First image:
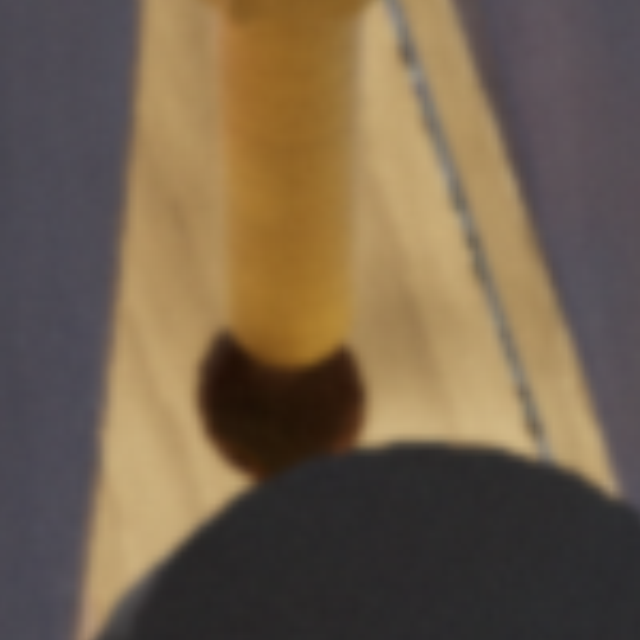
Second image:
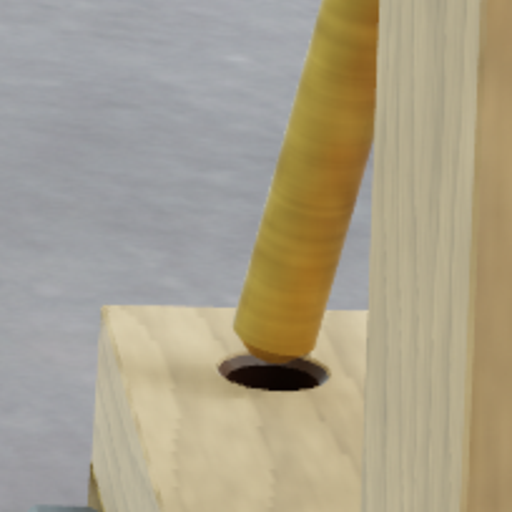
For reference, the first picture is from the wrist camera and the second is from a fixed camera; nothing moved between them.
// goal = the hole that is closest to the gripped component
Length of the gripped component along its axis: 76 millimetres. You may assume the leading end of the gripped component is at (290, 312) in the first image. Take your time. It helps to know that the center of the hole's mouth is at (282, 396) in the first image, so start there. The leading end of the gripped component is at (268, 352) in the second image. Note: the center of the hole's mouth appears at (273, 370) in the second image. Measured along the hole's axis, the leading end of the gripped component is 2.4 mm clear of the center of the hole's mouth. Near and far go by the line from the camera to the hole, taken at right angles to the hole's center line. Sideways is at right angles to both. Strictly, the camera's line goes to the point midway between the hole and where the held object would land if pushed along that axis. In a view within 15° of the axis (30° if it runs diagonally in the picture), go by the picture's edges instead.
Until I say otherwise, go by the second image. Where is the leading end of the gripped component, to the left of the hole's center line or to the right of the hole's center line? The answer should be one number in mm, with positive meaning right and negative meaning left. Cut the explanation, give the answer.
0
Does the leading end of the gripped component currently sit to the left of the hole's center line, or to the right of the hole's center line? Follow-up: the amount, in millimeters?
0 mm
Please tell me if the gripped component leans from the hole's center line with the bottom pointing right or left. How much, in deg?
left, 10°
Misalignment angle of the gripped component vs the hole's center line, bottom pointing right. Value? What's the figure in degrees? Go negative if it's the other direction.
-10
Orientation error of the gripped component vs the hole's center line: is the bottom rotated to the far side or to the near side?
far side
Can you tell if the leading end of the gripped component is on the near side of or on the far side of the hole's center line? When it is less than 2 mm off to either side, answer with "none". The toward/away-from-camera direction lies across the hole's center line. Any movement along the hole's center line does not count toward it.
near side
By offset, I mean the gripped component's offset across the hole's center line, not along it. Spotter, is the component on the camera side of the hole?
Yes
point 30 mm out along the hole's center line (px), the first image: (422, 165)
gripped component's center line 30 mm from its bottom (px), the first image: (288, 25)
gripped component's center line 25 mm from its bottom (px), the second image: (359, 27)
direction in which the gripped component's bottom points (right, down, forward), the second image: [-0.25, 0.85, 0.45]
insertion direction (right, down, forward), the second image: [-0.07, 0.92, 0.38]
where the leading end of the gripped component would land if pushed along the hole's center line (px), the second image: (266, 385)
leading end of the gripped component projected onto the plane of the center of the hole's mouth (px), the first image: (280, 329)
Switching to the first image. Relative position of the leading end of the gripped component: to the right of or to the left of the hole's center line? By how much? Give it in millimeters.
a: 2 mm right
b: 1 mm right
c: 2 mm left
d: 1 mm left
c
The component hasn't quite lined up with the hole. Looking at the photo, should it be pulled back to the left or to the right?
It should be pulled back to the right.
